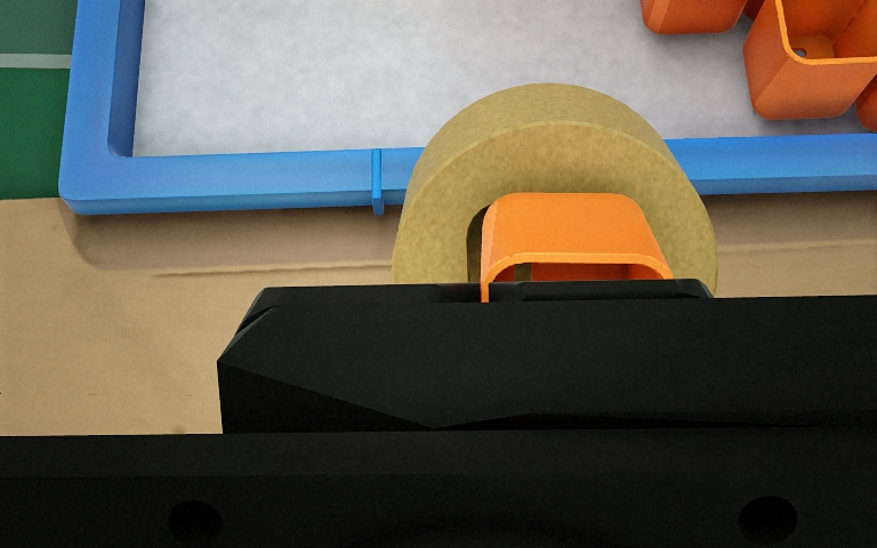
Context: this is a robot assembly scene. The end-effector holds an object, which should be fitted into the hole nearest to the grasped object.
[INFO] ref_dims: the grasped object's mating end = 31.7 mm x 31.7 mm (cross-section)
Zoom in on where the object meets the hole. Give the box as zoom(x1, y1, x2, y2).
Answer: zoom(350, 80, 730, 460)
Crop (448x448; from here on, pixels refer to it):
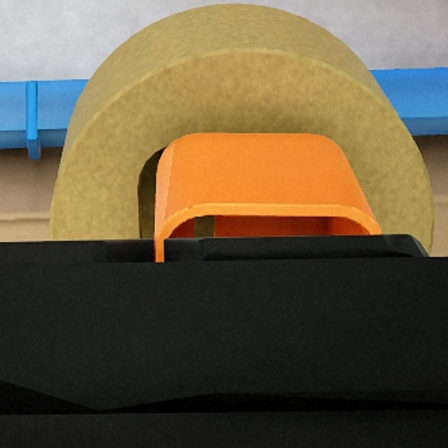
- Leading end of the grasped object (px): [249, 219]
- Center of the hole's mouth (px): [240, 236]
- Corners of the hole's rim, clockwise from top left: [135, 144], [345, 137], [339, 324], [142, 328]
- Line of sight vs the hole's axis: 24°
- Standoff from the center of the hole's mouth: 4.1 mm
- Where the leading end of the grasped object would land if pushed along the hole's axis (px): [247, 209]
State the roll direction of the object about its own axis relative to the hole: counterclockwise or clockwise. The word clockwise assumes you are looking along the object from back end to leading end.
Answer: Clockwise
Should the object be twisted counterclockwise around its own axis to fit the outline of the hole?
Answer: Yes
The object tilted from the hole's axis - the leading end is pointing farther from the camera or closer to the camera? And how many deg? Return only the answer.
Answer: Farther, 1°
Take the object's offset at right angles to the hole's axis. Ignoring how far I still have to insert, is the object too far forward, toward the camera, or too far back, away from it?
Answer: It's too far forward.
